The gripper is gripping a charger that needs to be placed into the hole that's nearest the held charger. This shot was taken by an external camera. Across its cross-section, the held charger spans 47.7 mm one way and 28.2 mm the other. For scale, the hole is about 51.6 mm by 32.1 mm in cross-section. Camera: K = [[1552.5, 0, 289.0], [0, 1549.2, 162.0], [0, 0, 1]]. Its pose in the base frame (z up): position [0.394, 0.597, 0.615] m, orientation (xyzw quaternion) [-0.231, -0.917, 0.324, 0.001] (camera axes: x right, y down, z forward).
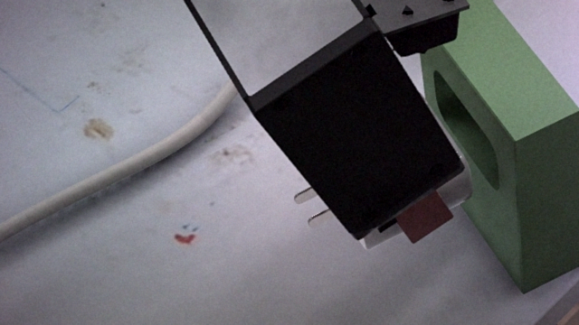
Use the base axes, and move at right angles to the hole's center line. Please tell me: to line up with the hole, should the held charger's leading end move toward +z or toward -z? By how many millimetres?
+z, 0.7 mm
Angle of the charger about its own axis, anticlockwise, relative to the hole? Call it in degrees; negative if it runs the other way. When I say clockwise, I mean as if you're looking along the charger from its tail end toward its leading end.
-2
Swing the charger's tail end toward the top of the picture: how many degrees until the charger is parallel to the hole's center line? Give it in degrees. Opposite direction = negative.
1
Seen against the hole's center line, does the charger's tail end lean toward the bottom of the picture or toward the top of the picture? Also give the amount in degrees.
down, 1°
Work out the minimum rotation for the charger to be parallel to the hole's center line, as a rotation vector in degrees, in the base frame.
[0, -3, 1]
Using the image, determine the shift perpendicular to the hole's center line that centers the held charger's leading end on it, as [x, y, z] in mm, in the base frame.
[0.0, 0.1, 0.7]
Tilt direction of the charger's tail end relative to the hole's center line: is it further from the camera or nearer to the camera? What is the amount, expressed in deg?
further, 3°
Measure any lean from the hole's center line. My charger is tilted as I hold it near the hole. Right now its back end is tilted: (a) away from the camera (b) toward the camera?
a
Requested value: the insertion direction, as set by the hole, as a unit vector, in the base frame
[-1.00, 0.00, 0.00]
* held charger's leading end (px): (445, 140)
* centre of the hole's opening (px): (465, 130)
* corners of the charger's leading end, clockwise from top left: (414, 80), (471, 164), (477, 201), (421, 119)
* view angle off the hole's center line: 75°
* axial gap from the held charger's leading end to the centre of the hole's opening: 9.1 mm
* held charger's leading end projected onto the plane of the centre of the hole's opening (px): (465, 131)
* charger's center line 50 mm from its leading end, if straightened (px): (333, 194)
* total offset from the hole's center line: 0.7 mm
